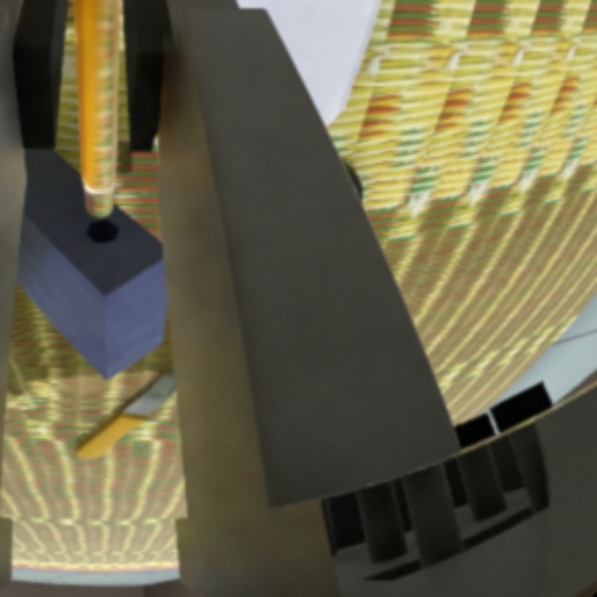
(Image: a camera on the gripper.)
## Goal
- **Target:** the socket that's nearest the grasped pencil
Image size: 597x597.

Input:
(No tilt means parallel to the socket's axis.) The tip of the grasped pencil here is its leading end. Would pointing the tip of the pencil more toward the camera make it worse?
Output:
No
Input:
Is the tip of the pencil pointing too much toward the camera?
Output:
No
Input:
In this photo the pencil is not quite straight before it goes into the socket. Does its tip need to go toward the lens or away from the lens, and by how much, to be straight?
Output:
Toward the lens, 12°
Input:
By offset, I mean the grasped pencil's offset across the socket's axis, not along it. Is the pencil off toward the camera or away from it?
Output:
toward
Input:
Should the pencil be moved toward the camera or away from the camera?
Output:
away from the camera
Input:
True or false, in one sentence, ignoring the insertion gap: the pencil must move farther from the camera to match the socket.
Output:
True, it must move farther from the camera.
